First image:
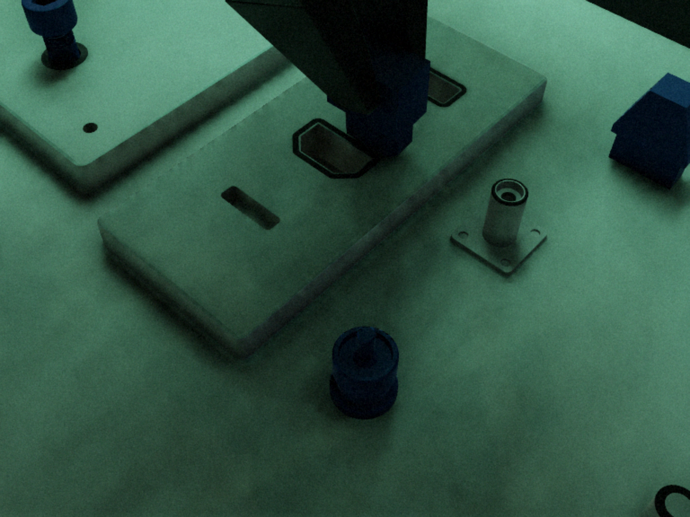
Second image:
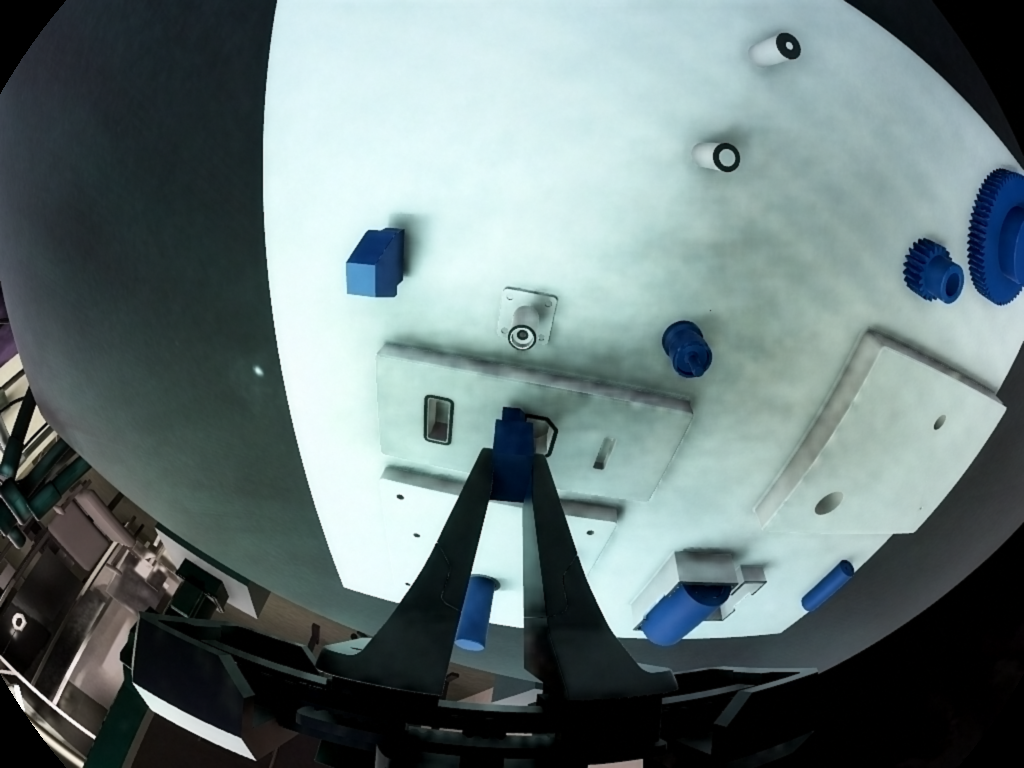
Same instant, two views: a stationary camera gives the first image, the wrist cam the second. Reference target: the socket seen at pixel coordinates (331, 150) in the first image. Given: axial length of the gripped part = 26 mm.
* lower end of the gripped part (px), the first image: (376, 135)
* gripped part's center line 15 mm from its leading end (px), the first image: (376, 92)
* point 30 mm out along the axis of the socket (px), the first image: (330, 53)
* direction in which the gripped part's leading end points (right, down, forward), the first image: [0.03, 0.55, 0.83]
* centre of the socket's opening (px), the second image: (536, 439)
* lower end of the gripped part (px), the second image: (512, 426)
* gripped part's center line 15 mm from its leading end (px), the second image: (510, 454)
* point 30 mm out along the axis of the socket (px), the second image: (529, 501)
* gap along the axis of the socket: 2.6 mm
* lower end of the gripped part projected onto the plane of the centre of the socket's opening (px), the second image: (512, 422)
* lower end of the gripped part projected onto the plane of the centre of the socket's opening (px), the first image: (375, 142)
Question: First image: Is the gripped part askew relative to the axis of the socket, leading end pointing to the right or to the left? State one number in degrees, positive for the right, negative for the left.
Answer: 2
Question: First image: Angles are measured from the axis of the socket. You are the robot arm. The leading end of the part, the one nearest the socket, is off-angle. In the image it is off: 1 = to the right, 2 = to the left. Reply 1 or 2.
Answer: 1
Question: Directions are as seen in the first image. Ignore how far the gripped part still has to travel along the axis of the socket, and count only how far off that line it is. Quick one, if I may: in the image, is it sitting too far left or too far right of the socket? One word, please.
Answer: right
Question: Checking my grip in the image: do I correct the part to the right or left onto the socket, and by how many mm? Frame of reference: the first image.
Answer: Left, 11.2 mm
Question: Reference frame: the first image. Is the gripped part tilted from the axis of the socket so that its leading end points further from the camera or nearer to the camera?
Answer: further
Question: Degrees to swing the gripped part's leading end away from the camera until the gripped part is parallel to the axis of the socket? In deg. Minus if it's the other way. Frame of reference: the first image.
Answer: -5
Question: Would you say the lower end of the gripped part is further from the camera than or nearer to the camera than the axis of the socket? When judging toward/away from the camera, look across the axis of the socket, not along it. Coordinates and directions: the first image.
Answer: further
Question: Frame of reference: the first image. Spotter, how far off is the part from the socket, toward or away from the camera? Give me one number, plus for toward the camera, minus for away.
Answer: -3.2 mm
